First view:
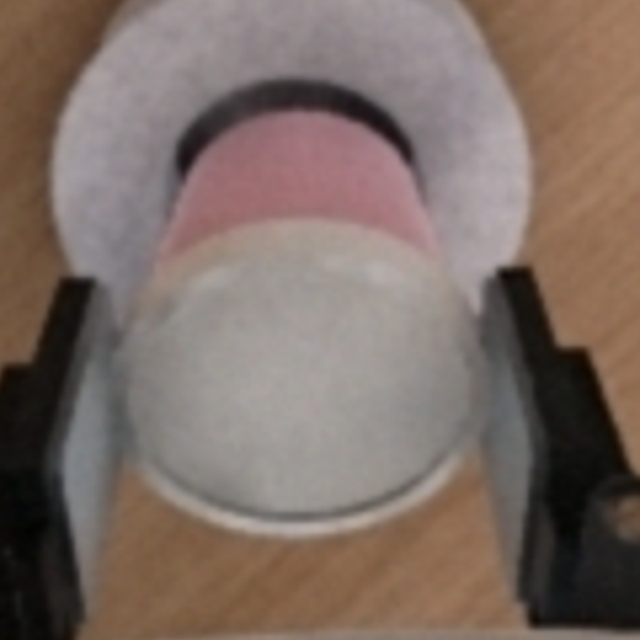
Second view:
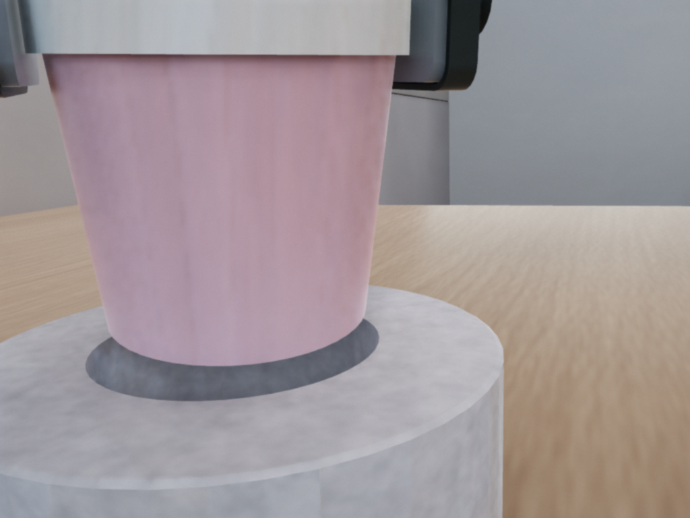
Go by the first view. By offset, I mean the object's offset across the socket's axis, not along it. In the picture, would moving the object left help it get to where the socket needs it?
Yes
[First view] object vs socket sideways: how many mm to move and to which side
1 mm, left
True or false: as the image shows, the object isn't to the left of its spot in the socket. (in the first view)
True
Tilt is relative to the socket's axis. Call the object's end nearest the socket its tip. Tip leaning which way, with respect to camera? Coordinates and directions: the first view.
Toward the camera.
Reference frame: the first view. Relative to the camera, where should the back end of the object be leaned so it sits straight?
Toward the camera
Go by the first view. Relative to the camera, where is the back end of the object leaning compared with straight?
Away from the camera
